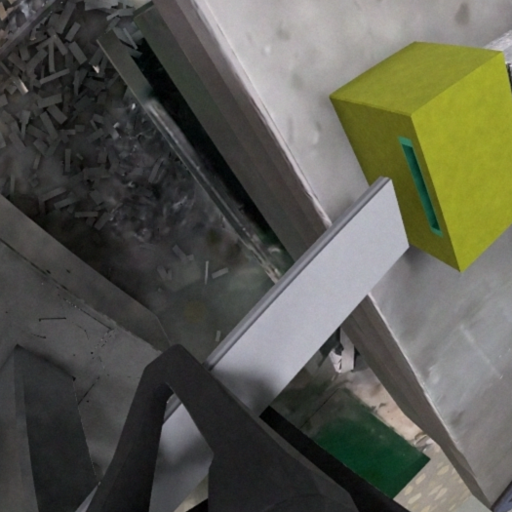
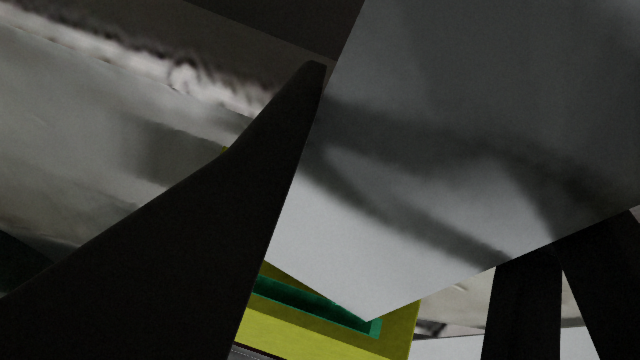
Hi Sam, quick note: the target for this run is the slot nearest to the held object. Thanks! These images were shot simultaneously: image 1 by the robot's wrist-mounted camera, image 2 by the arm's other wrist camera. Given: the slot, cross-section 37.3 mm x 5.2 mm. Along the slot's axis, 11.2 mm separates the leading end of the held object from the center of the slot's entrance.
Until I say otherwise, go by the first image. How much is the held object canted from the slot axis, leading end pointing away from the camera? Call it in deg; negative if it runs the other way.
3
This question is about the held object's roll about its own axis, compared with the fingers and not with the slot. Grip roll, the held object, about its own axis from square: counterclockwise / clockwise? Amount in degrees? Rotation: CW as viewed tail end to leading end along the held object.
Clockwise, 14 degrees
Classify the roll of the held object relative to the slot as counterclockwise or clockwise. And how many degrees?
Clockwise, 12 degrees
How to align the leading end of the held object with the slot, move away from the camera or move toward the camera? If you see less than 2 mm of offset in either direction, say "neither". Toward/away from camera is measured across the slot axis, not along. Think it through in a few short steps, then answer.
The first image: leading end at (396, 213), slot at (422, 189)
The second image: leading end at (312, 280), slot at (310, 303)
Let g be the gap along the axis, d the offset away from the first image's camera, and s the offset downward in the first image
s ≈ 0.5 mm
In the first image it looks 11.9 mm out along the axis: 0.9 g + 0.44 d = 11.9
In the second image it looks -4.2 mm across the axis (down is positive): -0.95 d - 0.31 s = -4.2
Solving: g = 11.1 mm, d = 4.3 mm
Answer: Toward
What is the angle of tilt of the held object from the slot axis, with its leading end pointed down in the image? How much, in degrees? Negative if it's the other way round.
-6
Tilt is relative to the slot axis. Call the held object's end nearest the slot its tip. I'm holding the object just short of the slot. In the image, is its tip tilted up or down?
Up
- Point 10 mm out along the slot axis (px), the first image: (401, 207)
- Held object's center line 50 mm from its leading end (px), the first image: (295, 323)
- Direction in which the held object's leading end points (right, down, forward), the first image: [0.64, -0.72, 0.26]
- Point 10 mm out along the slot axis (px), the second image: (319, 295)
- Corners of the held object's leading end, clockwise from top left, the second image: (259, 239), (373, 308), (366, 321), (251, 251)
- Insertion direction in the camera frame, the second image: [-0.26, 0.38, 0.89]
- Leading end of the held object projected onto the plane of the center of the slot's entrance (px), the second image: (302, 290)
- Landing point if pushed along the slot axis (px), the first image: (419, 194)
